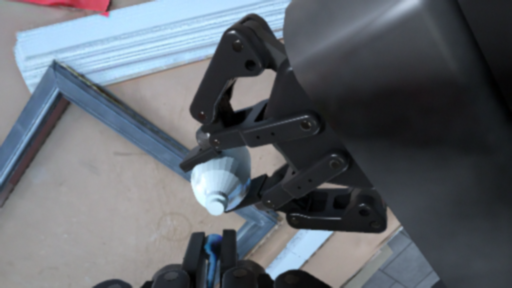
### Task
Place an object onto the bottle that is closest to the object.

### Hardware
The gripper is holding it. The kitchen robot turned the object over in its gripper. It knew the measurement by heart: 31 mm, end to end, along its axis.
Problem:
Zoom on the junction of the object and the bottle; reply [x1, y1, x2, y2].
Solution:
[130, 138, 280, 288]
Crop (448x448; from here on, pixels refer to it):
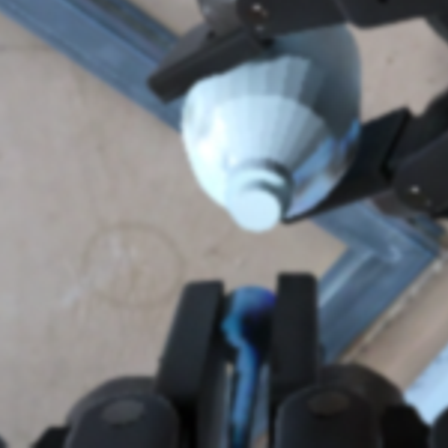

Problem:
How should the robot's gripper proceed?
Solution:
Tilt the object's tail end 4° away from the camera, pivoting on its leading end. Shift the object 2 mm left and 9 mm towards the camera. Then slide it straight on.

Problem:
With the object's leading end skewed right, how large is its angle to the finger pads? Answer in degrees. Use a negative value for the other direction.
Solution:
+1

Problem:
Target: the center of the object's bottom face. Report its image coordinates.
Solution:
(251, 319)

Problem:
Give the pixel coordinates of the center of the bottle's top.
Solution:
(256, 210)

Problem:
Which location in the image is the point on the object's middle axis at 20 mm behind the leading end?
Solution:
(241, 397)

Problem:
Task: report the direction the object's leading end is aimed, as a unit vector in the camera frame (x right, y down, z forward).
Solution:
[-0.05, -0.27, 0.96]

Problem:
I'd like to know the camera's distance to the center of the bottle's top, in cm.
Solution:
18.1 cm

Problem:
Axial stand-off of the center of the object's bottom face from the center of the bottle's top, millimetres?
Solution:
20 mm

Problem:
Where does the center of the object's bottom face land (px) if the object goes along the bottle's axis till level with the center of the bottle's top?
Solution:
(259, 252)
